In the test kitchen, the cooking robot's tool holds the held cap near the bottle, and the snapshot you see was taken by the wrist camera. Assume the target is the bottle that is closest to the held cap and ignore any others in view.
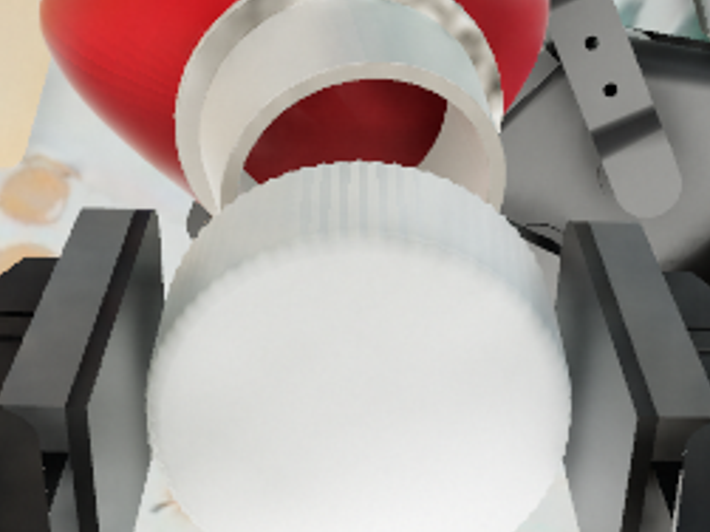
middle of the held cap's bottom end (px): [360, 340]
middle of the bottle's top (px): [366, 196]
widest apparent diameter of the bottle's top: 289 px
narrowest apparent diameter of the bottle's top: 244 px
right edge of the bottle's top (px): [506, 152]
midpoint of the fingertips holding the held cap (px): [362, 325]
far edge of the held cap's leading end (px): [405, 493]
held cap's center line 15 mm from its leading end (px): [360, 420]
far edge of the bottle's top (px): [399, 306]
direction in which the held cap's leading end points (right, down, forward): [-0.04, -0.51, 0.86]
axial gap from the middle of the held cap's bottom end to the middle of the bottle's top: 19.5 mm
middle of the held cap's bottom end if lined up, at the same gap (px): [400, 297]
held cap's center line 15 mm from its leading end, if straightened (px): [388, 436]
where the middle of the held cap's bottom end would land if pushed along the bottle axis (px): [330, 237]
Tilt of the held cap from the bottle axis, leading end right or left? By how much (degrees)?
right, 8°
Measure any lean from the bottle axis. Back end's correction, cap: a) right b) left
a
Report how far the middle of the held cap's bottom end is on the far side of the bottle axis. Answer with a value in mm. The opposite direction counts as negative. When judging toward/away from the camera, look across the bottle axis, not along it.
3.9
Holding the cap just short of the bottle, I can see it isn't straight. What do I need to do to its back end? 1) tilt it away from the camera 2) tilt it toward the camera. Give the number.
1
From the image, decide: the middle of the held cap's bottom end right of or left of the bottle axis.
left
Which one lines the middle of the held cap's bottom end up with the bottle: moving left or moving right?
right
